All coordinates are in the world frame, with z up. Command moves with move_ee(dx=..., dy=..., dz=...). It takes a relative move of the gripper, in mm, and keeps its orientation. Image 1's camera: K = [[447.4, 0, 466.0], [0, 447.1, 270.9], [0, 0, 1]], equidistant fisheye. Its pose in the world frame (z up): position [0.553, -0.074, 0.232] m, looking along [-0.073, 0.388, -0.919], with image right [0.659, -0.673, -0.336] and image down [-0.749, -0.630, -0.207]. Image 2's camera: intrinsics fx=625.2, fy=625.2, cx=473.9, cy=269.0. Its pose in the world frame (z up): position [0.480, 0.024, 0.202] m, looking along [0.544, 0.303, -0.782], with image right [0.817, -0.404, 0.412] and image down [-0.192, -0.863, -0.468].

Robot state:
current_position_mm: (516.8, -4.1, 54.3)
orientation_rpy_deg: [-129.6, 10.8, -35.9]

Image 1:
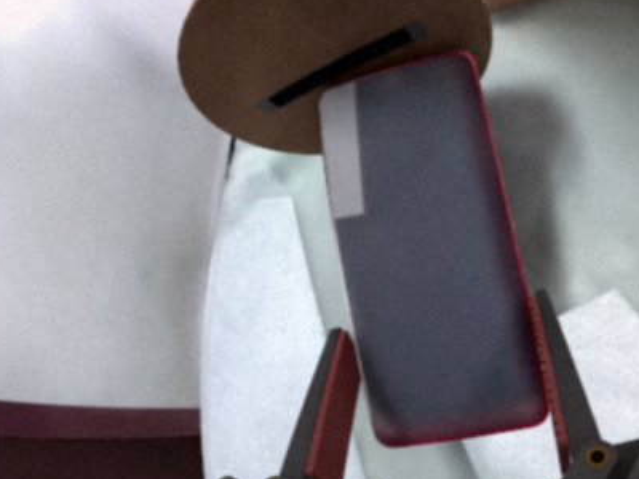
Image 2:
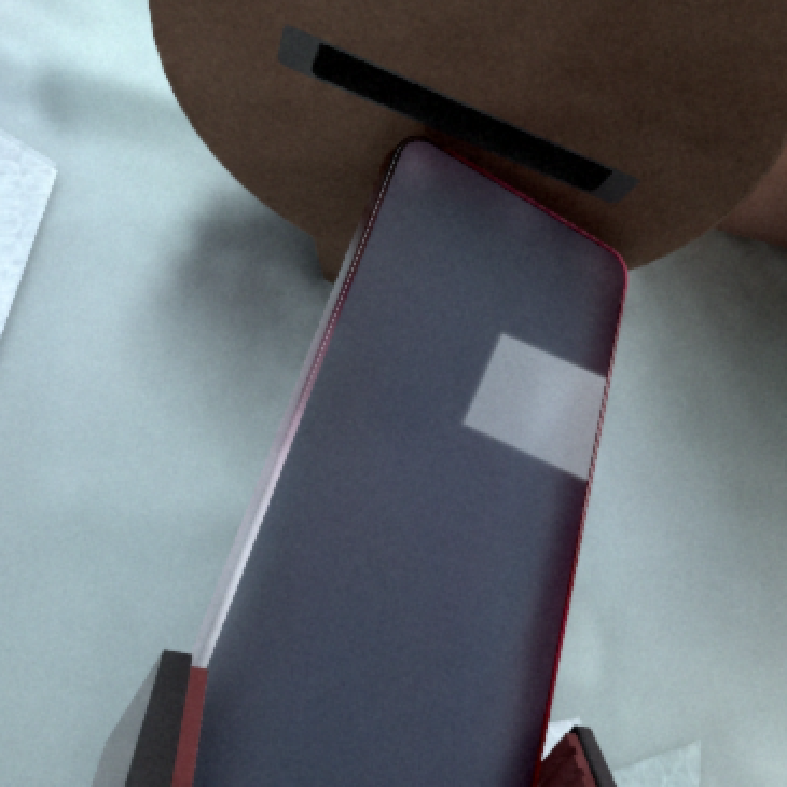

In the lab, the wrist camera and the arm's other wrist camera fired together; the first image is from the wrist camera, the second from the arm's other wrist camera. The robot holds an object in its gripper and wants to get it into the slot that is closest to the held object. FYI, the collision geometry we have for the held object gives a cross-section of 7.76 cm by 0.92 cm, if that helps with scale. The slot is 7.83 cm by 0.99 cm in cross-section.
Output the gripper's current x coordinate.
516.8 mm
